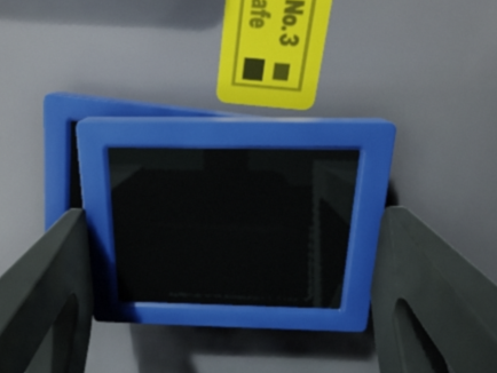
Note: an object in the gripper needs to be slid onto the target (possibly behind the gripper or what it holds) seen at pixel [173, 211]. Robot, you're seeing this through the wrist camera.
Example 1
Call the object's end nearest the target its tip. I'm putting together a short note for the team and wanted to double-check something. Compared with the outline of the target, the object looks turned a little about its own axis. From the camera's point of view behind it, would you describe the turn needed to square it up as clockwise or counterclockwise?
Clockwise
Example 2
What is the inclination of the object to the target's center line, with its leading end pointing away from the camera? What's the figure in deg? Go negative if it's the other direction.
0
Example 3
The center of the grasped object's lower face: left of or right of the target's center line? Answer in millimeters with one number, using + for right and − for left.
11.3
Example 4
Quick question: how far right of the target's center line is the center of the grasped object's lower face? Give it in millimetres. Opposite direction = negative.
11.3
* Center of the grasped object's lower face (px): (228, 221)
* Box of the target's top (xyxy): [41, 90, 331, 316]
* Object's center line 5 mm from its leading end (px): (229, 231)
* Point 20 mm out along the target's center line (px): (157, 254)
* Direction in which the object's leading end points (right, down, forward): [0.07, -0.33, 0.94]
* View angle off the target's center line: 21 degrees
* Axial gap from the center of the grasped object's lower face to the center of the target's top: 2.5 mm
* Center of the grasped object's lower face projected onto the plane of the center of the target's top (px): (228, 217)
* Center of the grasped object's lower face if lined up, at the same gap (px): (171, 215)
